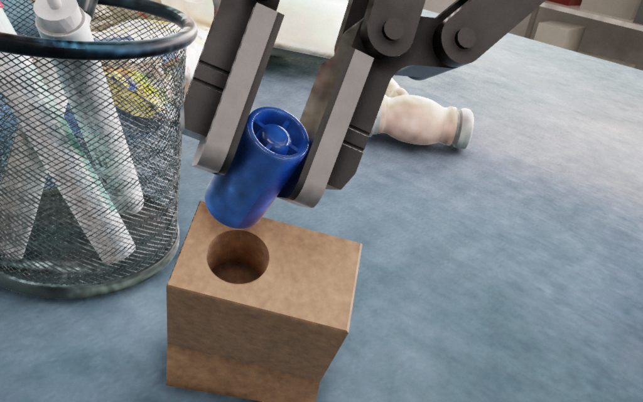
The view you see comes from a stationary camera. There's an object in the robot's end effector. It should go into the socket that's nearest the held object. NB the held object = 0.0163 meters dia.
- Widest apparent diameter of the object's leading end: 62 px
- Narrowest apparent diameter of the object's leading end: 49 px
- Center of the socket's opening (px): (238, 256)
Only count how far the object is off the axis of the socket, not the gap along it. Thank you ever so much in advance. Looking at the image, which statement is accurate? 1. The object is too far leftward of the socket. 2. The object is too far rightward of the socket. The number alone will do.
1
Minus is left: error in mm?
-3.3 mm
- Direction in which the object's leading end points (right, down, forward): [-0.44, 0.52, 0.73]
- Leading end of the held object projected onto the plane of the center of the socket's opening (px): (229, 235)
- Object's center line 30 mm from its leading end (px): (278, 133)
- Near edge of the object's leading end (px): (230, 228)
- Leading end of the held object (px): (234, 202)
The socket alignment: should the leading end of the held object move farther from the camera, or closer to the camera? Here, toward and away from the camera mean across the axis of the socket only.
Closer
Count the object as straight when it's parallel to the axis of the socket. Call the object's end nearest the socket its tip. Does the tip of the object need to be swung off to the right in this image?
Yes.
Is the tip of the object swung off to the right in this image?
No.
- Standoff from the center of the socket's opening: 1.62 cm
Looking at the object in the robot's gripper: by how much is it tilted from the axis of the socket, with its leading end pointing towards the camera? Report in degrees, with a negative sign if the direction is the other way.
-1
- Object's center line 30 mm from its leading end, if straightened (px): (245, 123)
